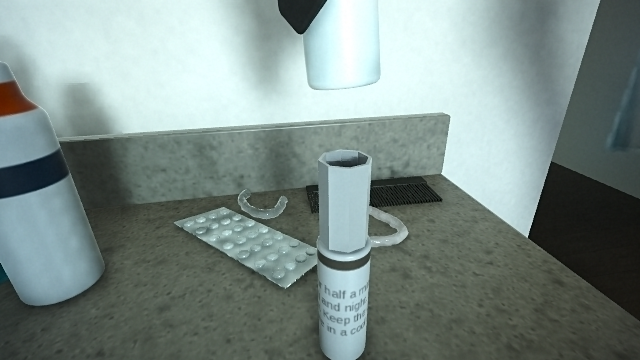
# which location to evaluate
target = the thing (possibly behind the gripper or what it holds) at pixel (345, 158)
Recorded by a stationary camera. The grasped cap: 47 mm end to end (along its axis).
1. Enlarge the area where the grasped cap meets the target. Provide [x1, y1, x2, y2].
[230, 0, 470, 240]
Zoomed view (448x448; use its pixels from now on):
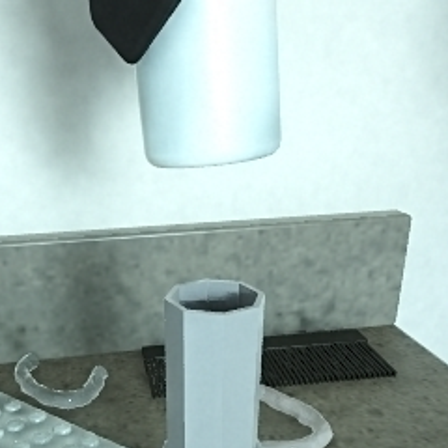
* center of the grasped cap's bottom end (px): [213, 158]
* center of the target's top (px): [214, 295]
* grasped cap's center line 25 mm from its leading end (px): [203, 33]
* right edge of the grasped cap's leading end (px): [280, 151]
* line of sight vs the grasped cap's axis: 84 degrees
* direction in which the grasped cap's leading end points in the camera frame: [0.11, 0.92, 0.38]
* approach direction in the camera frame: [0.02, 0.91, 0.42]
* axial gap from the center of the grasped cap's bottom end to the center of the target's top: 32.2 mm
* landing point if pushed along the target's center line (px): [211, 294]
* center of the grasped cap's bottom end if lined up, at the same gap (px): [216, 159]
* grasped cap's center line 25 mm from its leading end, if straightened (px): [214, 32]

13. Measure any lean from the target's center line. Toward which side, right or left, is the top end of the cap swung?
left

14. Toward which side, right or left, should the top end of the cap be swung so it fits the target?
right

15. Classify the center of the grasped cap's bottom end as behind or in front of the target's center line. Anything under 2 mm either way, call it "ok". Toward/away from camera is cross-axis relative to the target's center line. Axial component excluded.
ok
